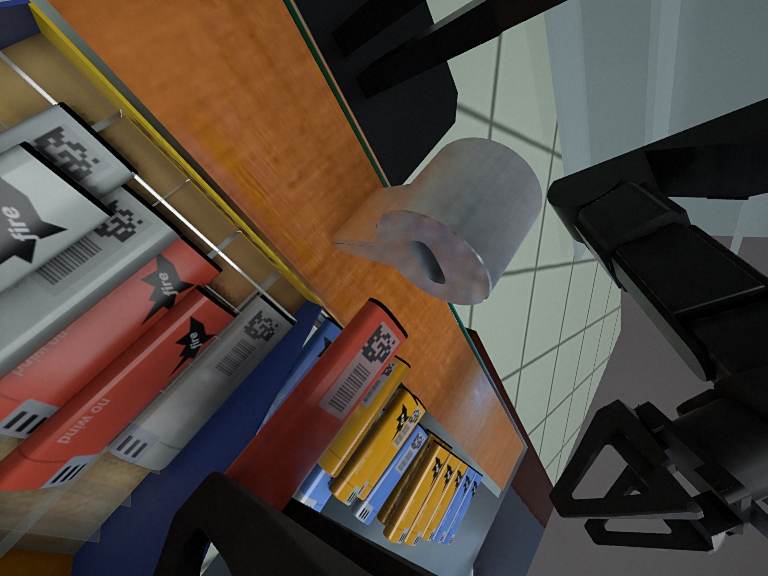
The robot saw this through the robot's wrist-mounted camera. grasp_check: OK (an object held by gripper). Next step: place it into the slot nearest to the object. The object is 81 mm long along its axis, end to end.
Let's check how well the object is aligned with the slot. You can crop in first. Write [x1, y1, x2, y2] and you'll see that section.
[140, 130, 510, 500]
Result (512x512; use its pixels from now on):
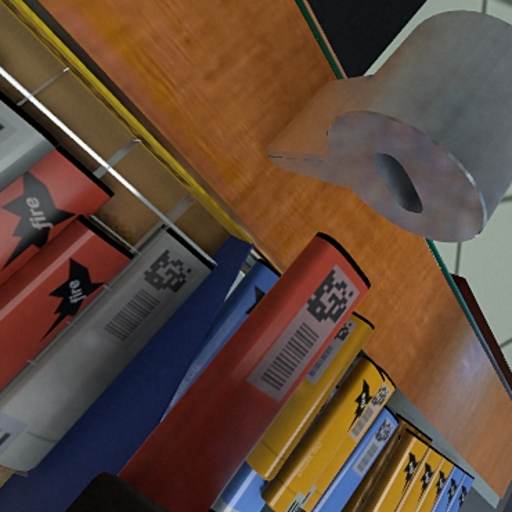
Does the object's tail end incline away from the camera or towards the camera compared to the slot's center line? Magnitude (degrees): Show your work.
Leading end at (345, 259)
50 mm back along its center line: (221, 421)
If it were straight, that would be at (222, 423)
The difference has a component of 0.9 px away from the camera
At about 0.88 px/mm, that's 0.9 / 0.88 = 1.0 mm
Its tail end leans asin(1.0 / 50) = 1° that way, so its leading end points towards the camera
=> Away, 1 degree
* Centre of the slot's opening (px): (398, 184)
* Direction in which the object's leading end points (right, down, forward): [0.60, -0.74, 0.31]
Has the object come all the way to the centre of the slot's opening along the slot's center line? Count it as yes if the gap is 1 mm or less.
No
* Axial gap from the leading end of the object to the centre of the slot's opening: 28.8 mm
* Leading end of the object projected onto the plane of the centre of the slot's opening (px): (401, 185)
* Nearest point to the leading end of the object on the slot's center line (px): (343, 258)
